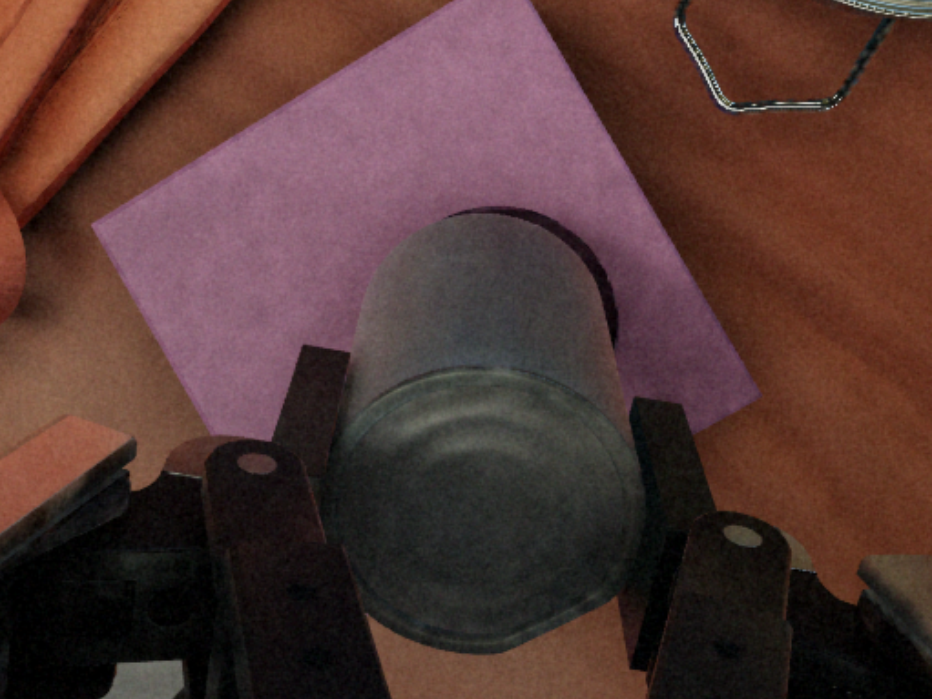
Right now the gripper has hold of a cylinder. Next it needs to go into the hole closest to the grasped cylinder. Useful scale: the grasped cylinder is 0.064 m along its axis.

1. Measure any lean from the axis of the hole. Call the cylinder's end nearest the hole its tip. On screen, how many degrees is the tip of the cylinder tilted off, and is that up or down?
20°, up
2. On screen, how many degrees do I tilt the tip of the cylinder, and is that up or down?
20°, down
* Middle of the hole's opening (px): (496, 327)
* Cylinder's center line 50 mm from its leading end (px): (480, 468)
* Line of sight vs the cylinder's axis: 23°
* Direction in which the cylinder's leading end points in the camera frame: [0.05, -0.38, 0.92]
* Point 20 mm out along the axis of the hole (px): (488, 333)
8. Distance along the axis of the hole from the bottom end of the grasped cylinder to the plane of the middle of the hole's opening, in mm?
Can't tell exactly when looking along the axis: roughly 3 to 27 mm. A side view would settle it.
